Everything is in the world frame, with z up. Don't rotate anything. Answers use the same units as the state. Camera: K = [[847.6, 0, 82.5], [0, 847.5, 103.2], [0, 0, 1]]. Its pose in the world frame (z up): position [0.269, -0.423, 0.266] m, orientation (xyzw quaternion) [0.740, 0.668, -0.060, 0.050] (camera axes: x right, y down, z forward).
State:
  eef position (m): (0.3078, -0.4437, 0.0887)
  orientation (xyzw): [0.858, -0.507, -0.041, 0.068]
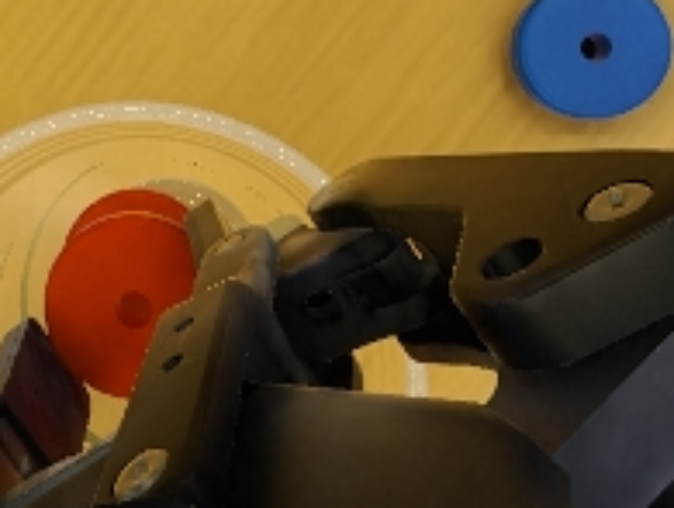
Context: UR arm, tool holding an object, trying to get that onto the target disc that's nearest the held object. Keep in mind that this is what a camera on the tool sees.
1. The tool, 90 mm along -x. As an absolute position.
(0.2178, -0.4437, 0.0887)
